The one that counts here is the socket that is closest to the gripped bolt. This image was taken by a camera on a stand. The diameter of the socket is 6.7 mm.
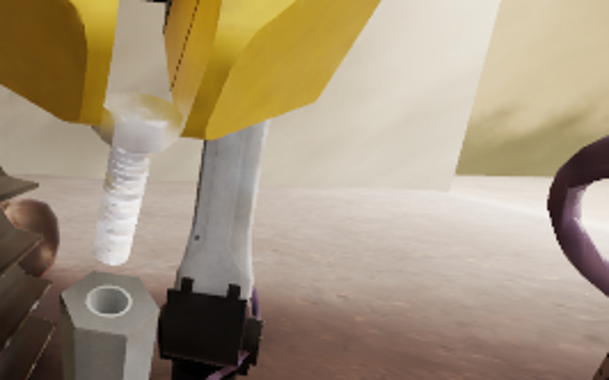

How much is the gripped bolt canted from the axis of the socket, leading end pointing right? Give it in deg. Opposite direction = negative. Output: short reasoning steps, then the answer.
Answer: Leading end at (110, 255)
20 mm back along its center line: (134, 136)
If it were straight, that would be at (116, 135)
The difference has a component of 17.7 px right
At about 7.57 px/mm, that's 17.7 / 7.57 = 2.3 mm
Its tail end leans asin(2.3 / 20) = 7° that way, so its leading end points left
So: -7

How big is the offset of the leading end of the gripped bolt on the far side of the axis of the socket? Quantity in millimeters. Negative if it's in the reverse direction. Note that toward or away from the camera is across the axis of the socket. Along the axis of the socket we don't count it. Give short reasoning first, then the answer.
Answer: Leading end at (110, 255), socket at (108, 300)
Gap along the axis ≈ 8.2 mm
Pushed straight in, it lands at (108, 293)
Its miss has a component of 7.6 px away from the camera
Scale that way ≈ 3.95 px/mm
Offset = 7.6 / 3.95 = 1.9 mm
So: 1.9
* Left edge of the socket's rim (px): (88, 299)
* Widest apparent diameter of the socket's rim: 40 px
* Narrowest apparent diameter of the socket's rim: 27 px
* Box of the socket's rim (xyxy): [88, 287, 128, 314]
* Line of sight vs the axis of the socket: 47 degrees
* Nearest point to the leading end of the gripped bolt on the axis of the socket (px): (110, 262)
